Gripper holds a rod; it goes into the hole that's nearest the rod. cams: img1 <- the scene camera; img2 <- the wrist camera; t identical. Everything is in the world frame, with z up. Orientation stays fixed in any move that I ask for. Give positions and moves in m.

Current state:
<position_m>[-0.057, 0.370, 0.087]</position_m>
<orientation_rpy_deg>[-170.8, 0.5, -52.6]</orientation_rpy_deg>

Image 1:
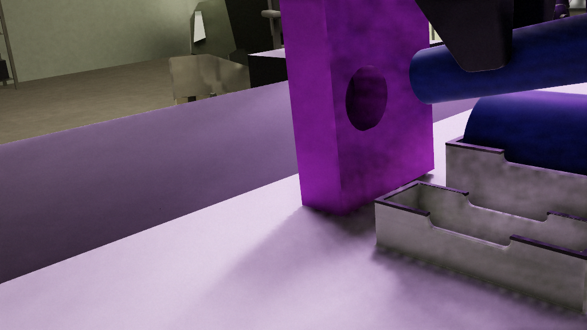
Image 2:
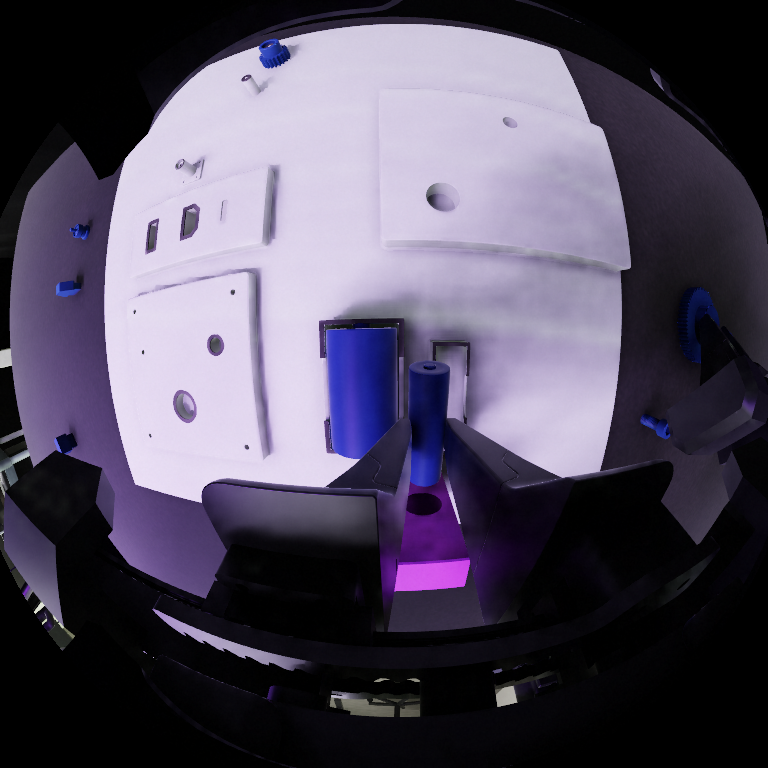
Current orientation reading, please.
[-170.8, 0.5, -52.6]
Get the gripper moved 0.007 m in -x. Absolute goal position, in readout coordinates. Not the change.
[-0.064, 0.370, 0.087]
